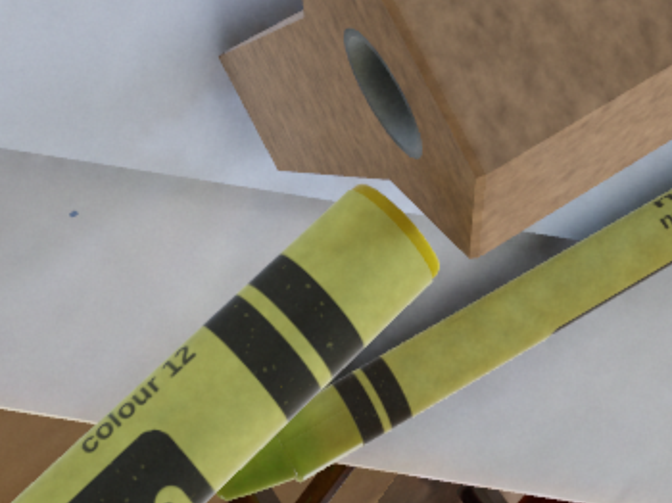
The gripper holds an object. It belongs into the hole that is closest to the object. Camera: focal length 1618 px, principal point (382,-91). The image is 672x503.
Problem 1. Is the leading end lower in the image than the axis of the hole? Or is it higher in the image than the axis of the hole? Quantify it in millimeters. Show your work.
Leading end at (400,226), hole at (382,93)
Gap along the axis ≈ 3.6 mm
Pushed straight in, it lands at (445,199)
Its miss has a component of 123.2 px toward the bottom of the picture
Scale that way ≈ 15.06 px/mm
Offset = 123.2 / 15.06 = 8.2 mm
=> Lower, 8.2 mm
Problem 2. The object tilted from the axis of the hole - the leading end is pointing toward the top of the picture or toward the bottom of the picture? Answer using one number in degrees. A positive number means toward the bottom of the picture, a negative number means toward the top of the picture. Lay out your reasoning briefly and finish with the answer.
Leading end at (400,226)
20 mm back along its center line: (168,446)
If it were straight, that would be at (128,387)
The difference has a component of 71.0 px toward the bottom of the picture
At about 16.46 px/mm, that's 71.0 / 16.46 = 4.3 mm
Its tail end leans asin(4.3 / 20) = 12° that way, so its leading end points toward the top of the picture
=> -12
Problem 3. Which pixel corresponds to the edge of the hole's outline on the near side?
(395,83)
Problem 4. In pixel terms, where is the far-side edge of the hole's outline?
(370,102)
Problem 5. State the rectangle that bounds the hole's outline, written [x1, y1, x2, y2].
[348, 36, 417, 150]
